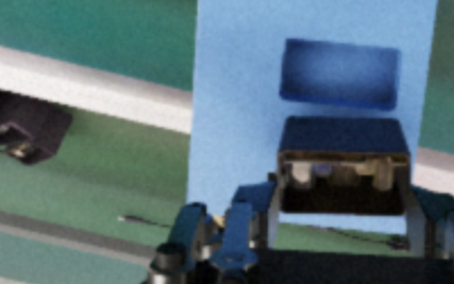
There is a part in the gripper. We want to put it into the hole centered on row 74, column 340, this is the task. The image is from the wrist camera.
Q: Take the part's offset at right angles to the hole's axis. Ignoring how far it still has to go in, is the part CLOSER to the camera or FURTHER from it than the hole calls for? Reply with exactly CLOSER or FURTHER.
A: FURTHER
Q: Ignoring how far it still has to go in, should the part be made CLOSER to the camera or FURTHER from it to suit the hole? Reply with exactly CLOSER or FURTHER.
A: CLOSER
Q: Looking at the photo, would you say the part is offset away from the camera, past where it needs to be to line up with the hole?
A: Yes
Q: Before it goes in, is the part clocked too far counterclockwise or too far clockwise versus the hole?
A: counterclockwise
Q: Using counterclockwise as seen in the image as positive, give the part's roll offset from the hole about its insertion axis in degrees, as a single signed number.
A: 5
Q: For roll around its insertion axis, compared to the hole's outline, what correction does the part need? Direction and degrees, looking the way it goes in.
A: Clockwise 5°
